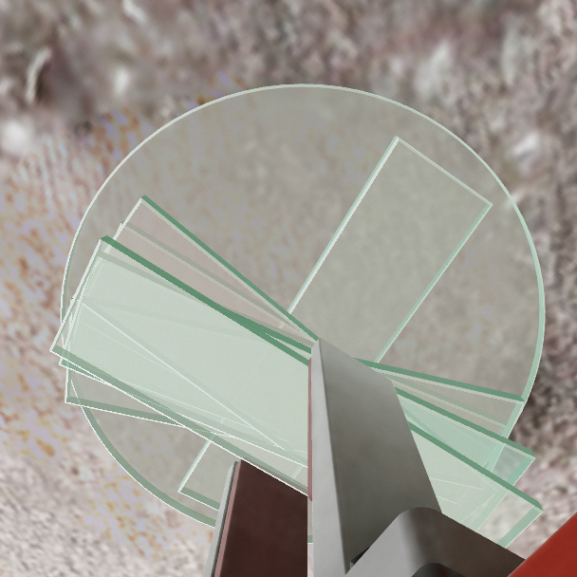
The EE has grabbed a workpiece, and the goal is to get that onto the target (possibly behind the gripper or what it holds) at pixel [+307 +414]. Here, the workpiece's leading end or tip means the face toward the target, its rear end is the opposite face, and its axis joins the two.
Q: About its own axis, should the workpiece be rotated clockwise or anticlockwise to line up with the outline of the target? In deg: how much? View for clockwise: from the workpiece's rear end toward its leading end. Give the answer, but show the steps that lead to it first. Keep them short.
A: Across its leading end, its midline runs from (80, 292) to (499, 540)
Matched to the target, that would run from (71, 316) to (515, 523)
So it's rolled about 6° clockwise
Answer: Anticlockwise, 6°
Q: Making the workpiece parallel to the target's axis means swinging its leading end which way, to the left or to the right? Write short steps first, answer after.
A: Leading end at (307, 426)
10 mm back along its center line: (304, 446)
If it were straight, that would be at (307, 447)
The difference has a component of 2.7 px to the left
At about 4.35 px/mm, that's 2.7 / 4.35 = 0.6 mm
Its rear end leans asin(0.6 / 10) = 3° that way, so its leading end points to the right
Answer: Left
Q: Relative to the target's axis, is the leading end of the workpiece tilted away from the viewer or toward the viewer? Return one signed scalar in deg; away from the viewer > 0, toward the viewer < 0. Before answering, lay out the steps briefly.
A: If it were straight, the workpiece would be seen about 29° from end-on
It's seen about 27° from end-on
Its rear end leans 29 - 27 = 2° toward the viewer, so its leading end points away from the viewer
Answer: 2
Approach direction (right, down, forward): [0.00, -0.48, 0.88]
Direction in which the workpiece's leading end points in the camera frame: [0.06, -0.45, 0.89]
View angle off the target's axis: 28°
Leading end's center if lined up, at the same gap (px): (307, 425)
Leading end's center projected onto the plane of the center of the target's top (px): (306, 414)
